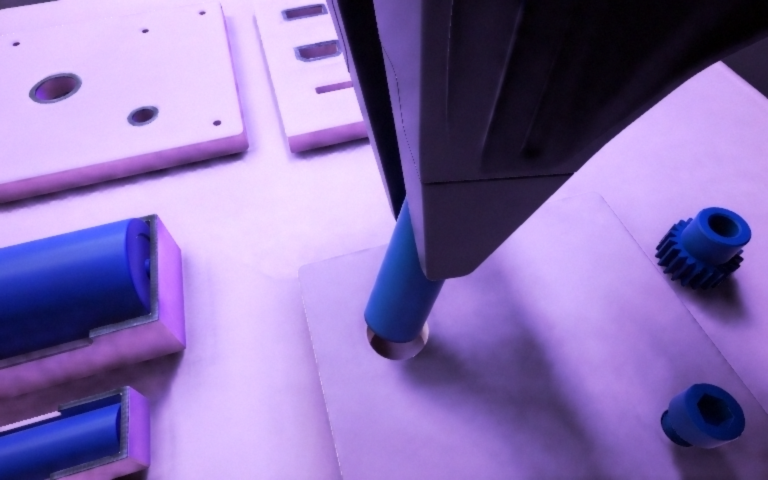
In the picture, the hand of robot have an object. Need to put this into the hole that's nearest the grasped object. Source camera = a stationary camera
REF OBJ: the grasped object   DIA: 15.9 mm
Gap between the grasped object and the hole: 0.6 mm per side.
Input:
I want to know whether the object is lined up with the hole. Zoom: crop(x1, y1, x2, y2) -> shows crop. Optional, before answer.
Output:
crop(320, 240, 480, 400)
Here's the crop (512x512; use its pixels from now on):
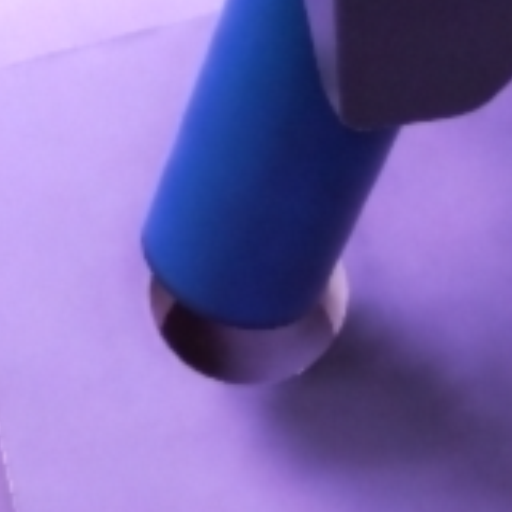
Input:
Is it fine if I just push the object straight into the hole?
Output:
No. Swing the object's upper end 16.6 degrees left and 19.6 degrees to the near side, pivoting on its lower end. Shift the object 1.4 mm right and 1.3 mm to the far side. Then guide it straight in.
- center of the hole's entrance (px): (248, 289)
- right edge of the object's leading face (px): (323, 279)
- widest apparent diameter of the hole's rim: 195 px
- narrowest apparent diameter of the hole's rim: 180 px
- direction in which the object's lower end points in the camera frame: [-0.28, 0.78, 0.56]
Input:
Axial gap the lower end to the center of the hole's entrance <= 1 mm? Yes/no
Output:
no
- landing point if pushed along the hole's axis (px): (232, 303)
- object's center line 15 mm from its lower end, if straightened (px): (231, 171)
